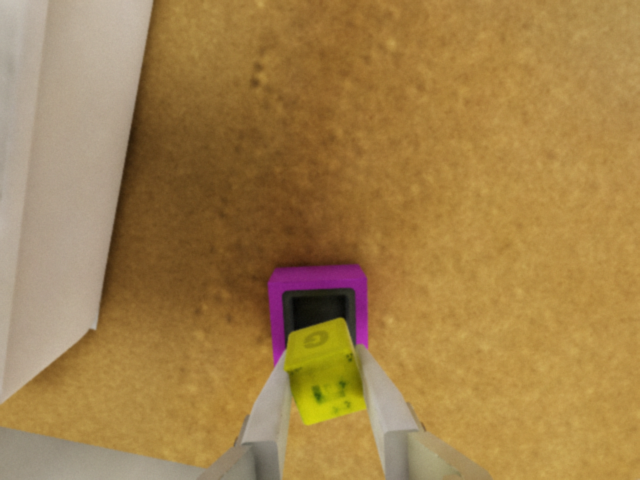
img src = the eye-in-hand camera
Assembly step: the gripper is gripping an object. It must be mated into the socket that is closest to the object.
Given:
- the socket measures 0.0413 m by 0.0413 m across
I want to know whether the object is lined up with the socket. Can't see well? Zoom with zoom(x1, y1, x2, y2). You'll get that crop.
zoom(240, 240, 400, 400)
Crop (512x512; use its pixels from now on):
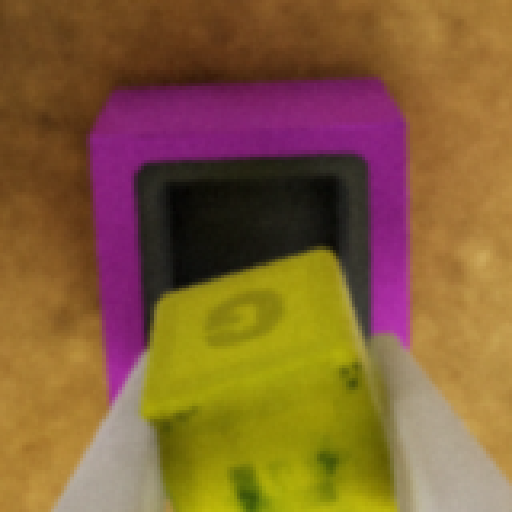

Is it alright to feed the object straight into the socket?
Not yet. Roll the object 15° clockwise, as seen from its tail end. Shift the object 2 mm left and 7 mm towards the camera. Then slide it straight in.

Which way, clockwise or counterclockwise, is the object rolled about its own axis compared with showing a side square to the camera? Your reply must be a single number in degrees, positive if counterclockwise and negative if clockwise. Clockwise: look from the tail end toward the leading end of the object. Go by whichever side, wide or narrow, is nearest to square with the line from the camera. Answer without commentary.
14

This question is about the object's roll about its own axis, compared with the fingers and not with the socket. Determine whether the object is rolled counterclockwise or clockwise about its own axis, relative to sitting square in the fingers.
counterclockwise
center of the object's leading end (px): (269, 346)
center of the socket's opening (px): (255, 267)
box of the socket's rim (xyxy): [156, 173, 351, 357]
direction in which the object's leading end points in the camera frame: [-0.03, -0.20, 0.98]
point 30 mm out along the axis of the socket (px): (259, 343)
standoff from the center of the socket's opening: 19 mm
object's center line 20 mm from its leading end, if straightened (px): (273, 410)
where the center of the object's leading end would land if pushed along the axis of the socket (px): (266, 296)
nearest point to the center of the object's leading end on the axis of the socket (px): (258, 313)
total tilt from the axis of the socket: 2°
